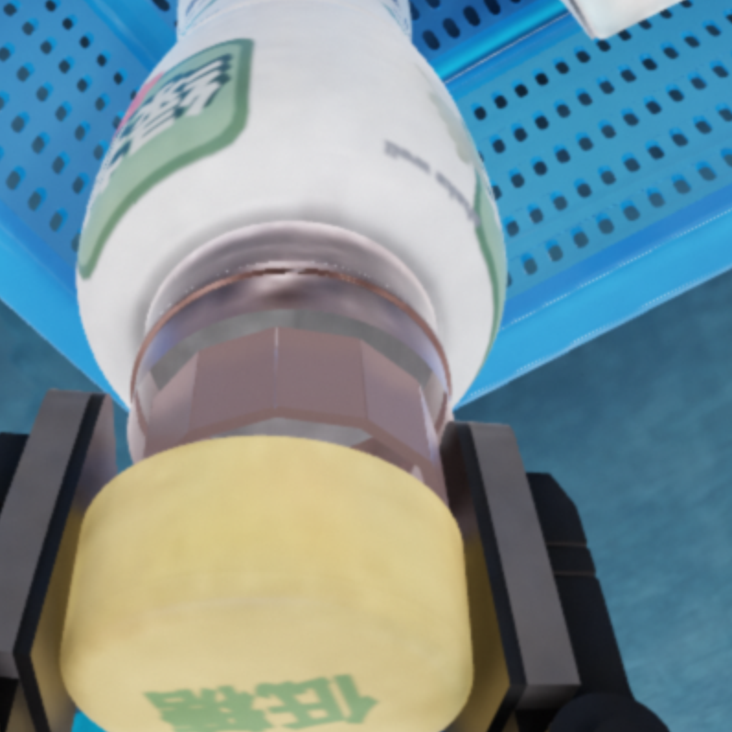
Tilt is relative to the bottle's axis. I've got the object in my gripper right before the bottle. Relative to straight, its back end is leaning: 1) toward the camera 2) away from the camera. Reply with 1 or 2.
2
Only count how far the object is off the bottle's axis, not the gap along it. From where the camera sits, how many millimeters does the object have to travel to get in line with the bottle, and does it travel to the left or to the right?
2.2 mm, to the right
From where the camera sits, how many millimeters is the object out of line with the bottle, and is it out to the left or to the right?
2.2 mm, to the left
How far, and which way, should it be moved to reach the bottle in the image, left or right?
2.2 mm right
